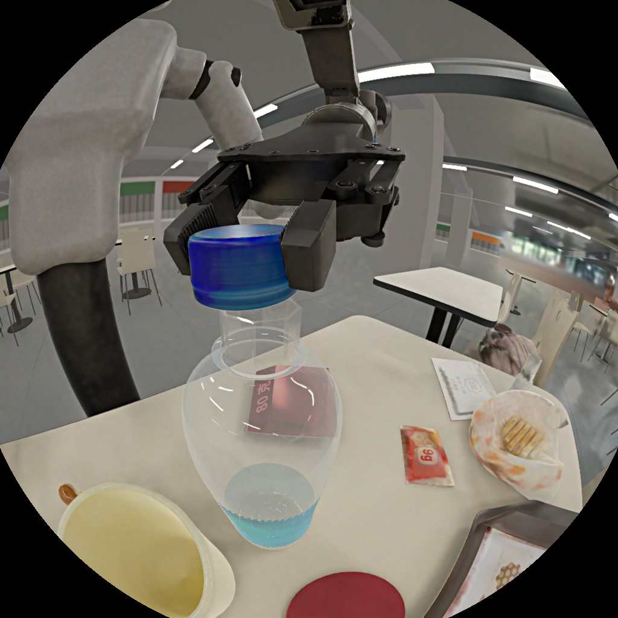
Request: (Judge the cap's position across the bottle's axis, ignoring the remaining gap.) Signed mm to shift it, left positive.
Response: -4.1 mm
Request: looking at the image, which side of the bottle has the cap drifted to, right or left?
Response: left
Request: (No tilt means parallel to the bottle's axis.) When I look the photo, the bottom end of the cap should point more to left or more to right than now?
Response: left
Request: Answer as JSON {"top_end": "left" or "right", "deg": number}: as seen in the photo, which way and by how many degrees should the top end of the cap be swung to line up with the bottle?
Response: {"top_end": "right", "deg": 4}
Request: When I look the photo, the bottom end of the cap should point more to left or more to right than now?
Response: left
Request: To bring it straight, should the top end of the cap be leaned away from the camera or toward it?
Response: Lean it 5 degrees away from the camera.
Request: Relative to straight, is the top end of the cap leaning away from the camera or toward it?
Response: It leans 5 degrees toward the camera.
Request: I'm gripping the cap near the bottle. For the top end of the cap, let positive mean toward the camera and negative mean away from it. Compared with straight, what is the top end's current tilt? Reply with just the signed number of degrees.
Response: 5
